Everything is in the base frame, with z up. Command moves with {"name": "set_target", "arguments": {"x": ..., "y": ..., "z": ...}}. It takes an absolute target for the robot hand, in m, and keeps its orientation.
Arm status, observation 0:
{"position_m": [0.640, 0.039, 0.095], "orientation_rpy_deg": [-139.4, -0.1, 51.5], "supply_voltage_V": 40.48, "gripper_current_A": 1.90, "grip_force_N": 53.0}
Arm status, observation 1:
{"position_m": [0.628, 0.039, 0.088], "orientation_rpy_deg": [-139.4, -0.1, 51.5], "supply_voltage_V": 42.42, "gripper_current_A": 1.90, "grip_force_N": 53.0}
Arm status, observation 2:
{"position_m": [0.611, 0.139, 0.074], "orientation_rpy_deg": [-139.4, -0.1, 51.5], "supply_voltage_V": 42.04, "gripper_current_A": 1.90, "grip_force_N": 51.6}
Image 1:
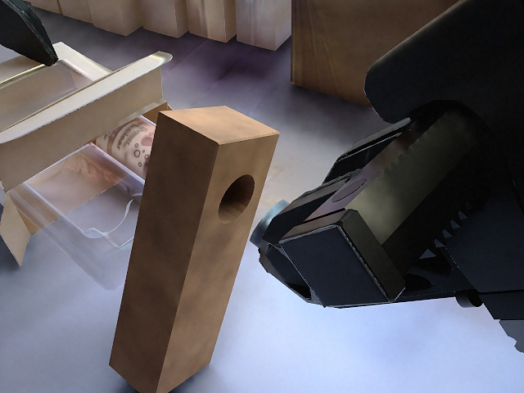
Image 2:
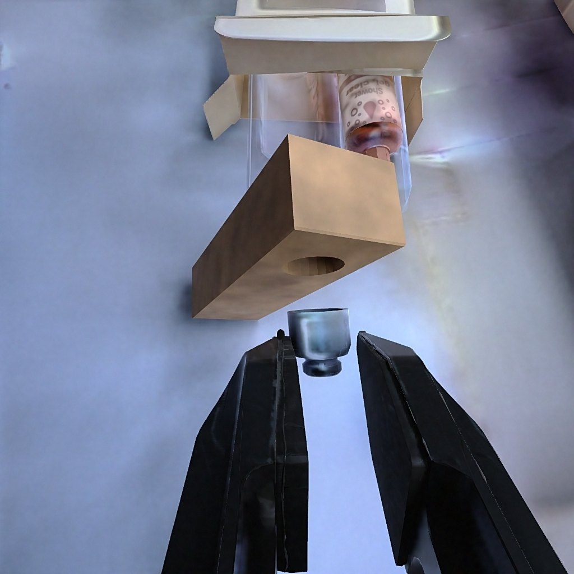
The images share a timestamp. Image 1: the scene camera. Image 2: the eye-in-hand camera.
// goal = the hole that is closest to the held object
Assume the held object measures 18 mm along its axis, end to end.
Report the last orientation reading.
[-139.4, -0.1, 51.5]

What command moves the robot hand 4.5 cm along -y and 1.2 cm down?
{"name": "set_target", "arguments": {"x": 0.611, "y": 0.094, "z": 0.062}}
